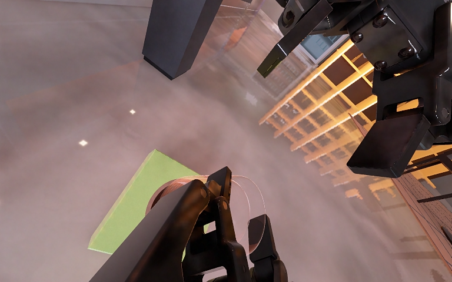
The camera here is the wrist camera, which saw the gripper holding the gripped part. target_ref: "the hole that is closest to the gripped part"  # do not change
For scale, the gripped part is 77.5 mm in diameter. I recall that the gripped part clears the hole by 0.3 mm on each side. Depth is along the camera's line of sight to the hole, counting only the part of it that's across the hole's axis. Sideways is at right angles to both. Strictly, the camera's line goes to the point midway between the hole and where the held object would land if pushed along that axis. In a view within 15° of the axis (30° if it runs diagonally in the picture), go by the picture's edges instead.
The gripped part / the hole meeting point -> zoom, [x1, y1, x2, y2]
[70, 80, 260, 270]
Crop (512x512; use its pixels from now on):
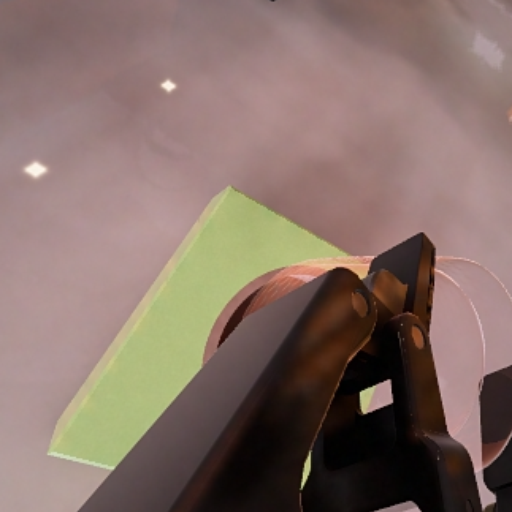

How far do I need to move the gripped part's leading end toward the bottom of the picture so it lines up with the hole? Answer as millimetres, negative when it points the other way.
6.3

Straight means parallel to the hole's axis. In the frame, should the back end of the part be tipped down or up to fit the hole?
down

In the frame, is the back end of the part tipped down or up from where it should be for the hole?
up

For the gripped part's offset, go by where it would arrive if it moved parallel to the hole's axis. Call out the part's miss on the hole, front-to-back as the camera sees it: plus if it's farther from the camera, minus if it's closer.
-5.2 mm

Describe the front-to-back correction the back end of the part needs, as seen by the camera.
Leaning toward the camera

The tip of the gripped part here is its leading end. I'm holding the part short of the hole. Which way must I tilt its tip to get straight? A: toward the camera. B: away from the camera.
B
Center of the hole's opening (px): [295, 351]
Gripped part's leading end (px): [318, 344]
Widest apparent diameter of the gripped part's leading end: 187 px
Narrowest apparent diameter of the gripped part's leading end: 148 px
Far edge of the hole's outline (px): [355, 372]
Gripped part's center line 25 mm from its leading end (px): [348, 347]
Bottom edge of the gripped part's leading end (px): [284, 442]
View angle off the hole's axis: 22°
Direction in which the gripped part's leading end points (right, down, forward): [-0.68, 0.26, 0.69]
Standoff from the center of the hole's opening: 35.5 mm
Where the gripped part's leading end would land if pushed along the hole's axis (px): [291, 335]
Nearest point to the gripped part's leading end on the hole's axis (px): [322, 361]
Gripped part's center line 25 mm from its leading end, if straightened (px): [342, 351]
